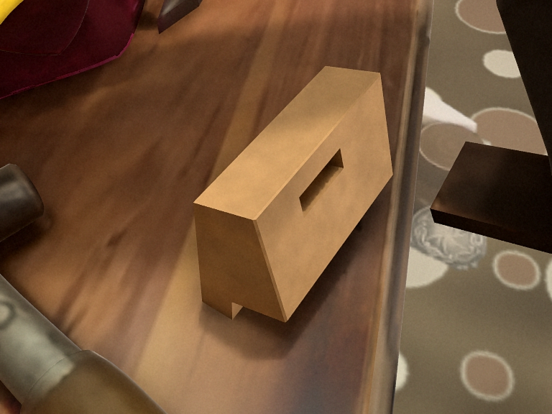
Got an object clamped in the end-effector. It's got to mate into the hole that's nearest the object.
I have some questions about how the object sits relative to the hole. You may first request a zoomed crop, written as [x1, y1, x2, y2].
[220, 0, 550, 330]
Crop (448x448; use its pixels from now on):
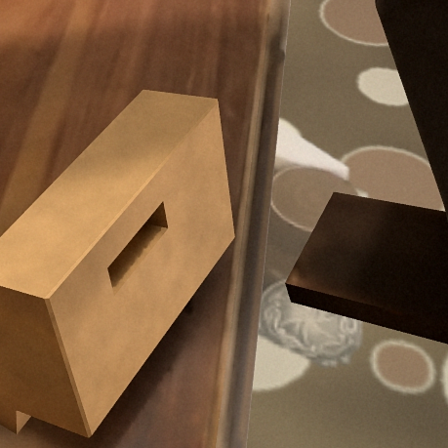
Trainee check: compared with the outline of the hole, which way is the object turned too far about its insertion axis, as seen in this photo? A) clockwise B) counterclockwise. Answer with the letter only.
B
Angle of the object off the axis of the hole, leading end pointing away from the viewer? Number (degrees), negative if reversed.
1
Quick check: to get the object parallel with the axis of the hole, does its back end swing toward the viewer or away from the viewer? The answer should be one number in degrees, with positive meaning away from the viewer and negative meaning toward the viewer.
1
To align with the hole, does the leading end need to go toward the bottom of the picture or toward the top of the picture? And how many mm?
7.2 mm down
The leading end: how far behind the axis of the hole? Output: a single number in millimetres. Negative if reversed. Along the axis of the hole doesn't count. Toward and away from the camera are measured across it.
-1.0
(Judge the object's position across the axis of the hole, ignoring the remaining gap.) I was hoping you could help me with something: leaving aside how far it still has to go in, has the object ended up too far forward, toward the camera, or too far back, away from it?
forward
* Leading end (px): (310, 246)
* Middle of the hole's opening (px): (139, 247)
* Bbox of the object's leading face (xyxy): [284, 191, 334, 302]
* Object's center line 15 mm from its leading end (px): (395, 265)
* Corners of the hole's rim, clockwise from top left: (163, 200), (168, 228), (114, 295), (107, 268)
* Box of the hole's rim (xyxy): [107, 200, 168, 295]
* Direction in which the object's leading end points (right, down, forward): [-0.80, -0.23, 0.55]
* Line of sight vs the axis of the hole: 61 deg
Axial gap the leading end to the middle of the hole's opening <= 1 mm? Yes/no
No
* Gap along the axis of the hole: 34.2 mm
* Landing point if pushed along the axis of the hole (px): (145, 211)
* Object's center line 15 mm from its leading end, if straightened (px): (396, 264)
